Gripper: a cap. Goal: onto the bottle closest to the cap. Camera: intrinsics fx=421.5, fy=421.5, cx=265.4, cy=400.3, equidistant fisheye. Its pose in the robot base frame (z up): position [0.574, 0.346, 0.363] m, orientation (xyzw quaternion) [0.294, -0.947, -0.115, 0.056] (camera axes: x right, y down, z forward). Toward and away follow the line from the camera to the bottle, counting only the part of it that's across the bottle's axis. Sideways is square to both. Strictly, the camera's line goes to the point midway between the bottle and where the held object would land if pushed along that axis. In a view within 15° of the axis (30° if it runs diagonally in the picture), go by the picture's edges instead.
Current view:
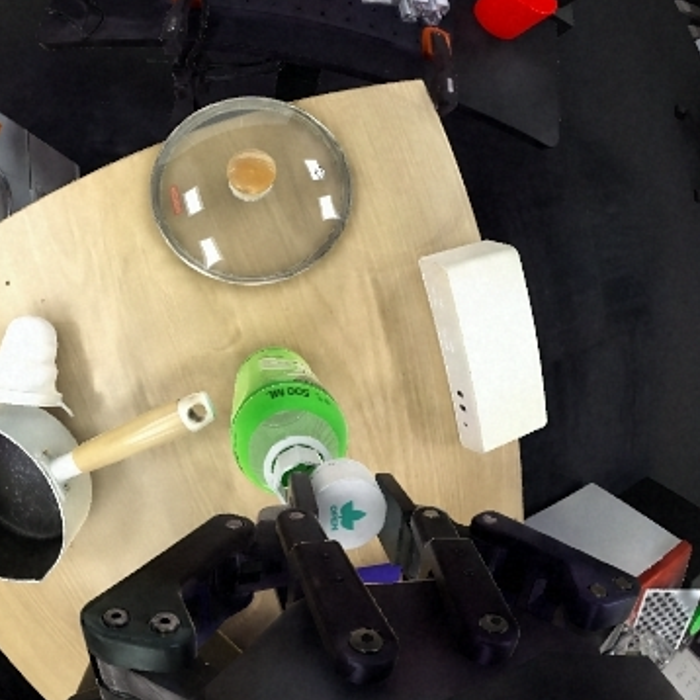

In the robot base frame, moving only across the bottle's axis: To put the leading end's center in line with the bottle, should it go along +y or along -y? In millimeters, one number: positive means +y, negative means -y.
9.0

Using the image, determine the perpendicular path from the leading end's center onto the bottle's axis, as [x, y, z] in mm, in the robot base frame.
[10.6, 9.0, 0.0]

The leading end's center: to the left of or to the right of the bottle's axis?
Right

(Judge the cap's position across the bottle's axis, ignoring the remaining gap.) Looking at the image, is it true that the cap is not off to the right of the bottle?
No

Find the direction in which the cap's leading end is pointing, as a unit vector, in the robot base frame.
[-0.06, 0.00, -1.00]

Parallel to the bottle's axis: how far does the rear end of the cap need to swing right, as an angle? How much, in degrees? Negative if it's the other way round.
2

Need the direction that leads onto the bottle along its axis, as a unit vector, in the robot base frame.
[0.00, 0.00, -1.00]

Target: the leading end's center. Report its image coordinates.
(339, 492)

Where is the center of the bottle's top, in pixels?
(303, 486)

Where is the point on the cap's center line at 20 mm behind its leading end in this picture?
(347, 515)

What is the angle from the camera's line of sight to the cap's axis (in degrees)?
27°

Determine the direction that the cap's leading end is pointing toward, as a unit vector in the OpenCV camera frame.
[0.01, -0.22, 0.98]

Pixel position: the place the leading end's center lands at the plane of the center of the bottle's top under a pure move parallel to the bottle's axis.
(335, 482)

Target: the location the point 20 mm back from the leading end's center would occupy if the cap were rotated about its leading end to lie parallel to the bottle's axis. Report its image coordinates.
(350, 516)

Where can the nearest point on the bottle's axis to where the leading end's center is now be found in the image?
(305, 496)
